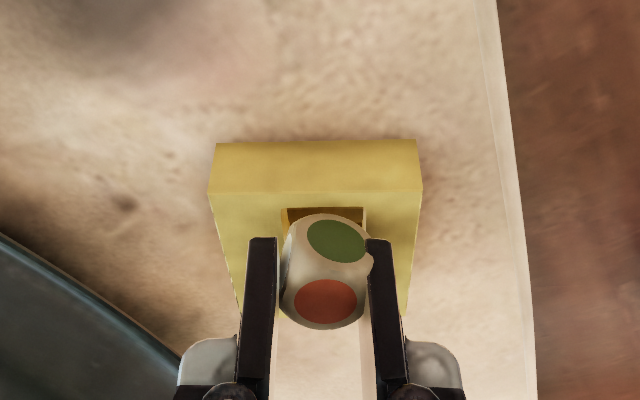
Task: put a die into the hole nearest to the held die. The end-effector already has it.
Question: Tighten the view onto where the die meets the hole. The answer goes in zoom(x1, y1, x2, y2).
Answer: zoom(220, 150, 430, 360)
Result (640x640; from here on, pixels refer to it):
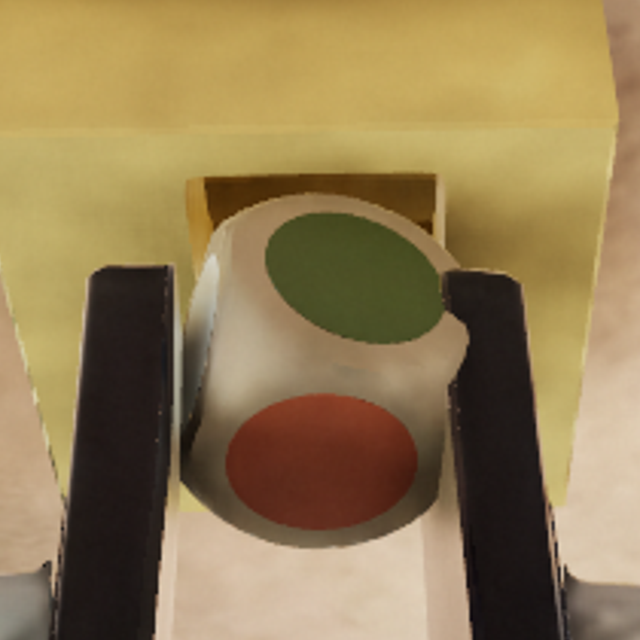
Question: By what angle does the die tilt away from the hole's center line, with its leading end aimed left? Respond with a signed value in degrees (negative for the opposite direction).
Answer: 1
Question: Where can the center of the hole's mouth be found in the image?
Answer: (317, 256)
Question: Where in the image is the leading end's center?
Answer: (316, 283)
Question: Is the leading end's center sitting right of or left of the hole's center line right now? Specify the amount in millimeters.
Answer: Left, 0.1 mm
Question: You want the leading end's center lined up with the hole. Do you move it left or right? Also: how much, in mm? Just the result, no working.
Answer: Right, 0.1 mm
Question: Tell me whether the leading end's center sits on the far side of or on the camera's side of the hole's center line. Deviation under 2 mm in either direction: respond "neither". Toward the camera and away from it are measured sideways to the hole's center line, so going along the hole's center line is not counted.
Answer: neither
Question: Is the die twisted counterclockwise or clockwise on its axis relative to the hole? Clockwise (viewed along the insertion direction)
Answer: Clockwise
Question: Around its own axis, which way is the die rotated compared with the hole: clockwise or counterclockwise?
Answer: Clockwise
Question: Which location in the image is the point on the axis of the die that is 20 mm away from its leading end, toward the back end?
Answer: (320, 451)
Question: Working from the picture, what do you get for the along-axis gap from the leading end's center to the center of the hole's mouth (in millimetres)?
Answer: 3.1 mm
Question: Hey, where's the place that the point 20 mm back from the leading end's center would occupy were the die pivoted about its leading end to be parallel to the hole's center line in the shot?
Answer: (314, 485)
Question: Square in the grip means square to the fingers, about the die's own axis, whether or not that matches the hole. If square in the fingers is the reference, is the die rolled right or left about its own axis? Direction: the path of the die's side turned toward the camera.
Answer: Right
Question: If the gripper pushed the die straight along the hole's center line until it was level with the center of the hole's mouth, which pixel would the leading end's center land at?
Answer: (316, 255)
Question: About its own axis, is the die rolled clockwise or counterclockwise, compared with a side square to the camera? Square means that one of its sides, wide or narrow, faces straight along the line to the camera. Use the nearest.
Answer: Clockwise
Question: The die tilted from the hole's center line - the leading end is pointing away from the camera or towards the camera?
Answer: Away
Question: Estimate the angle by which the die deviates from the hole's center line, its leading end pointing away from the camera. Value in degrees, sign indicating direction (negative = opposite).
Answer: 12
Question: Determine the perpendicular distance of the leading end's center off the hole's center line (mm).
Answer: 0.2 mm
